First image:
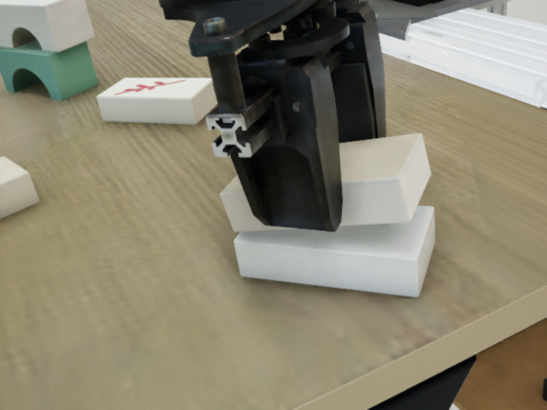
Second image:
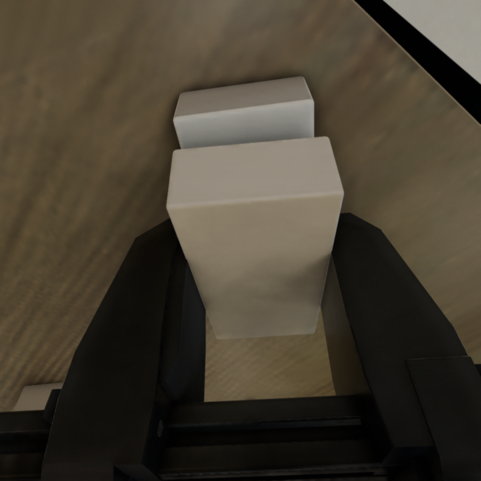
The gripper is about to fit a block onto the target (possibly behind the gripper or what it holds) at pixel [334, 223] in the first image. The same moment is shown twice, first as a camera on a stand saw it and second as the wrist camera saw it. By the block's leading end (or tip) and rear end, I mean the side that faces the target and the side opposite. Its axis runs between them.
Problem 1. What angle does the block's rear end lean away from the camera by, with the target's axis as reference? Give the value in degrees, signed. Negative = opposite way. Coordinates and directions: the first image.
4
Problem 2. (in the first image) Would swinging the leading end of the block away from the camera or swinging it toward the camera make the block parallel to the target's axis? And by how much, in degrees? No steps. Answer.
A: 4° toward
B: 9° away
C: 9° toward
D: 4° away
D
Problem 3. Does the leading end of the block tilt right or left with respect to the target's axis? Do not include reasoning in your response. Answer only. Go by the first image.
Right
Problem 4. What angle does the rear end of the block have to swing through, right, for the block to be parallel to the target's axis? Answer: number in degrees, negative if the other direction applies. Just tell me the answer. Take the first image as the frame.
10
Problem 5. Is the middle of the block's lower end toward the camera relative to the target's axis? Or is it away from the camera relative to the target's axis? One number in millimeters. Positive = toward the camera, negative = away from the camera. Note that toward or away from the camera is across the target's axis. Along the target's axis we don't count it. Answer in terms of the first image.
-0.4
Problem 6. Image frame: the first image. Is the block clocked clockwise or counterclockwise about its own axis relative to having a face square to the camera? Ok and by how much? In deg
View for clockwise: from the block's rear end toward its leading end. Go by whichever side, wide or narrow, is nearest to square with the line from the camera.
Clockwise, 27°
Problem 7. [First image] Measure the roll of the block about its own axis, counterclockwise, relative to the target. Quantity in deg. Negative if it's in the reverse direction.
-3
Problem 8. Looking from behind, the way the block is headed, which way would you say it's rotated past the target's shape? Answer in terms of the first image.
Clockwise.
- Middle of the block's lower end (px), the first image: [330, 204]
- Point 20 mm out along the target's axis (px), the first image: [328, 168]
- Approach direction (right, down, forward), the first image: [0.14, 0.86, 0.50]
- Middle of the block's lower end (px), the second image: [257, 237]
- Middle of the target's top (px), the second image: [257, 217]
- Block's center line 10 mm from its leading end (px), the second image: [259, 270]
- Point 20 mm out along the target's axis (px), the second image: [261, 274]
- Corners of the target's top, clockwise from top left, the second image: [170, 117], [315, 97], [315, 284], [219, 294]
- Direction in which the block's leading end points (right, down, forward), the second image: [-0.03, -0.80, 0.59]
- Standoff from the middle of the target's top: 7.0 mm
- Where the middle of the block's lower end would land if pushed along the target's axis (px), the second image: [256, 219]
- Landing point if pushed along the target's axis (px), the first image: [332, 222]
